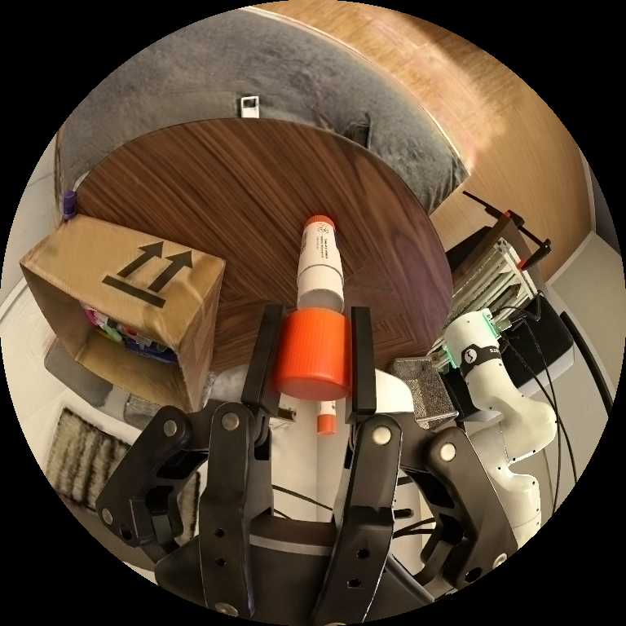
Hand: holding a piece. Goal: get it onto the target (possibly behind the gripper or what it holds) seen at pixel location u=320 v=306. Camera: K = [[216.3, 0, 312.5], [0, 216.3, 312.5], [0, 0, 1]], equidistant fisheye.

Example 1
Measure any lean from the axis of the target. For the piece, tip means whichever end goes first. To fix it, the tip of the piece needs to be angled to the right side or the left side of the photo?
It needs to be angled to the left side.
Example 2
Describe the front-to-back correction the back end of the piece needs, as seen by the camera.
Leaning toward the camera
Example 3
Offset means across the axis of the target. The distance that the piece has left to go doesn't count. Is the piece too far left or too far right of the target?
left
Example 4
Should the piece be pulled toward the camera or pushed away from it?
pushed
